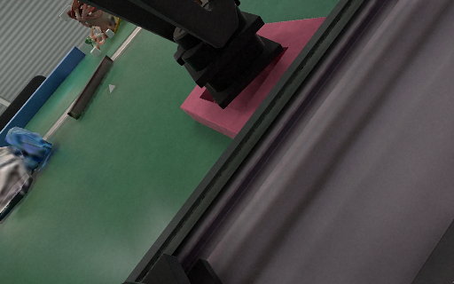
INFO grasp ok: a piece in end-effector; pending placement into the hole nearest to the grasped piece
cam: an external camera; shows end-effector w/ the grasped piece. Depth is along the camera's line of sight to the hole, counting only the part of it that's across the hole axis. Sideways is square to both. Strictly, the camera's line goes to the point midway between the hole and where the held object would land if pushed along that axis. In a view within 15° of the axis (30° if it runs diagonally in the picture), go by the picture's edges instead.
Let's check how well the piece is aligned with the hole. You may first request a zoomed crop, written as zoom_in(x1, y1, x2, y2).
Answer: zoom_in(160, 0, 360, 200)
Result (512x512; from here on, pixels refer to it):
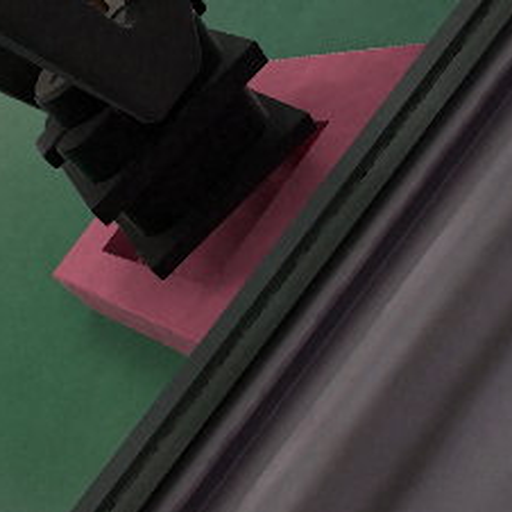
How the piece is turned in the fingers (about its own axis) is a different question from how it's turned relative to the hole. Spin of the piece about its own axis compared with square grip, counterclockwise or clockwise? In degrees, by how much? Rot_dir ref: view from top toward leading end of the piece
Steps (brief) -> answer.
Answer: Across its leading end, its midline runs from [132, 241] to [267, 104]
Square in the fingers, that would run from [143, 248] to [251, 102]
So it's rolled about 18° clockwise
=> clockwise, 18°
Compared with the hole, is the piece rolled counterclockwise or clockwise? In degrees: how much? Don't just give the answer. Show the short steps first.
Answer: Across its leading end, its midline runs from [132, 241] to [267, 104]
Matched to the hole, that would run from [144, 248] to [250, 102]
So it's rolled about 19° clockwise
=> clockwise, 19°
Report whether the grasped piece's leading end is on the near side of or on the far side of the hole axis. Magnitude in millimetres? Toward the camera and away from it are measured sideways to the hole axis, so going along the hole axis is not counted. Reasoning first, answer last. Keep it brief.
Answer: Leading end at [198, 174], hole at [203, 192]
Gap along the axis ≈ 6.2 mm
Pushed straight in, it lands at [213, 193]
Its miss has a component of 7.7 px to the near side
Scale that way ≈ 2.23 px/mm
Offset = 7.7 / 2.23 = 3.5 mm
=> near side, 3.5 mm
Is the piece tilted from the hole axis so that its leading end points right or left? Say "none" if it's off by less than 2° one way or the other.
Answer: none
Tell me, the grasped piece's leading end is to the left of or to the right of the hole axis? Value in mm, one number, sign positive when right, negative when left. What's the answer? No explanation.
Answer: 1.7
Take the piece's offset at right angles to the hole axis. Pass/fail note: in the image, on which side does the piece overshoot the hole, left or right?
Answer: Right
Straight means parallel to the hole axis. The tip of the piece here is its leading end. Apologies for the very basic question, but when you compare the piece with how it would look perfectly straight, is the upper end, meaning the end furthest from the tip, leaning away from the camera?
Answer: Yes
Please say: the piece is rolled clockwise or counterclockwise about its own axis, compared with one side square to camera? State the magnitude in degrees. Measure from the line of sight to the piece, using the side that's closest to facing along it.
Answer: counterclockwise, 5°
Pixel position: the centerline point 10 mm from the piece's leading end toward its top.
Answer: [169, 141]
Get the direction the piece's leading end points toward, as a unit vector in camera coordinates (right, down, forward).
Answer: [0.62, 0.51, 0.59]
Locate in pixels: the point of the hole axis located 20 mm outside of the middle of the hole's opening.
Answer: [150, 127]
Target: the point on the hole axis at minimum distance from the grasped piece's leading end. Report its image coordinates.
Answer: [187, 173]
